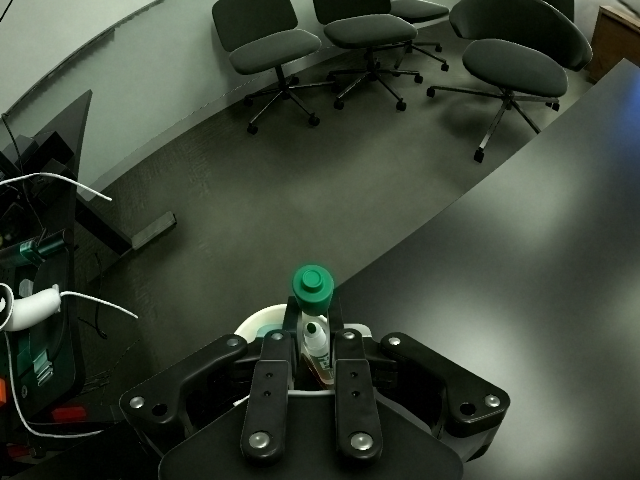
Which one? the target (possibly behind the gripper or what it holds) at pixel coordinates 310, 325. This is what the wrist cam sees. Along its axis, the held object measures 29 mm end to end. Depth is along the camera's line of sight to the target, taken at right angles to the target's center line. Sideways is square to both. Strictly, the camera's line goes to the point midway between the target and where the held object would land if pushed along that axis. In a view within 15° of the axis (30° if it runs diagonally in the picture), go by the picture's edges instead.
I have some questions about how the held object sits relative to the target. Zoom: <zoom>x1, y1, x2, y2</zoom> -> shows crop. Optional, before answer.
<zoom>270, 250, 370, 350</zoom>
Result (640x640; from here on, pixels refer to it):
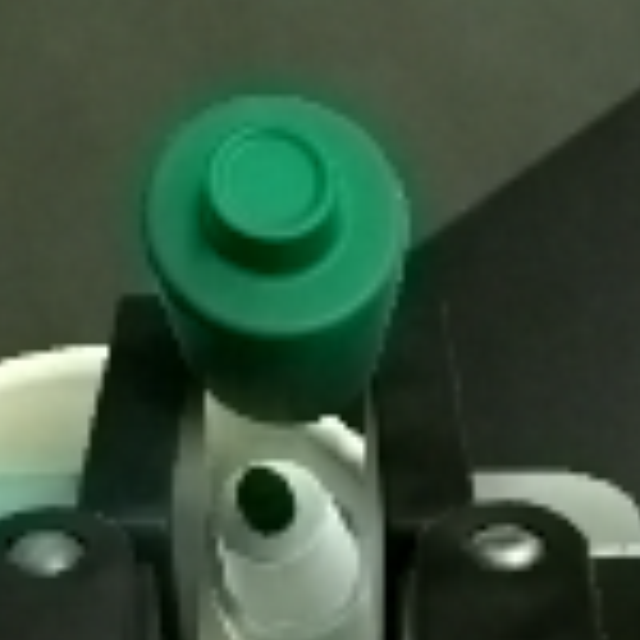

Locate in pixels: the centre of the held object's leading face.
(280, 331)

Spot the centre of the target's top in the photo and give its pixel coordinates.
(257, 482)

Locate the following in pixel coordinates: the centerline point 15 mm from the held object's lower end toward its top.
(275, 253)

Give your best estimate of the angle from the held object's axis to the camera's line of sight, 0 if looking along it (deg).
22°

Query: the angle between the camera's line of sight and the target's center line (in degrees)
21°

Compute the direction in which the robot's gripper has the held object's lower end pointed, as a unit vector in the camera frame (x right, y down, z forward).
[0.01, 0.56, 0.83]

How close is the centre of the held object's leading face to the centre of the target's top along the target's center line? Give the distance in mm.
27.3 mm

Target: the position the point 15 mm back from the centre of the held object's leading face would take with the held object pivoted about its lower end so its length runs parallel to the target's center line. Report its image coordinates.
(239, 257)

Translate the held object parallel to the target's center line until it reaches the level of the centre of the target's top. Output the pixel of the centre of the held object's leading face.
(338, 436)

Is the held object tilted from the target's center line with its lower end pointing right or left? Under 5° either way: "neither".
Left

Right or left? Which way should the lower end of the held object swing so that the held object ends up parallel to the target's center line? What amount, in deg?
Right, 9°

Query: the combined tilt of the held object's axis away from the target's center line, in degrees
10°
